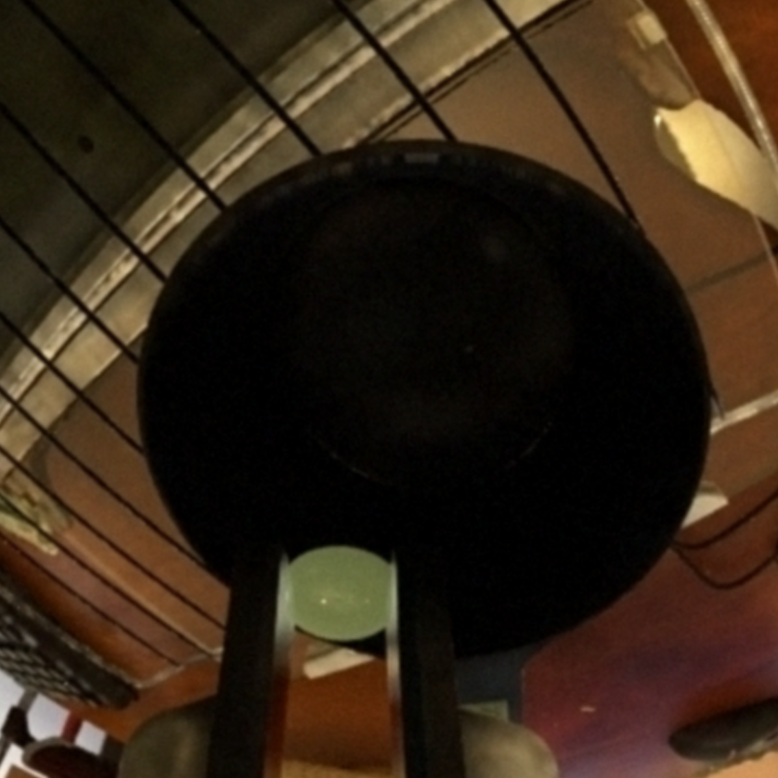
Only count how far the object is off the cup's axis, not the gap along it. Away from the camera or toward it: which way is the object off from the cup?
away
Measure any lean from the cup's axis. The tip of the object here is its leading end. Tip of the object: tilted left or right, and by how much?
Left by 5°
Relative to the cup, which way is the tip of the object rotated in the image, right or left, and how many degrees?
Left, 5 degrees
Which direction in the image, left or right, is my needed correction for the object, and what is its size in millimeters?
Right, 12.2 mm
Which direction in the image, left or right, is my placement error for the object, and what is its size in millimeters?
Left, 12.2 mm
